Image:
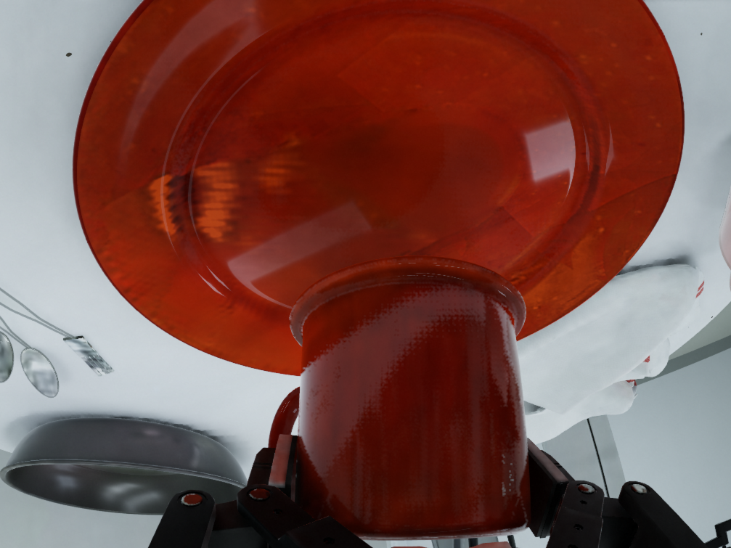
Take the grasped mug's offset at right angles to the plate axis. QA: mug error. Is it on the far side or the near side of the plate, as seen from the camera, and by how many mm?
Far side, 17.4 mm
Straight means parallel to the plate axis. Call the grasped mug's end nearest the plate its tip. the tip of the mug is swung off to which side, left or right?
right
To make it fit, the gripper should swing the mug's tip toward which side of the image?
Left
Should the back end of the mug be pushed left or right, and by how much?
Right, 9°
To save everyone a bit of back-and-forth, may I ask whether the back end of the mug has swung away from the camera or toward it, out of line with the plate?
Away
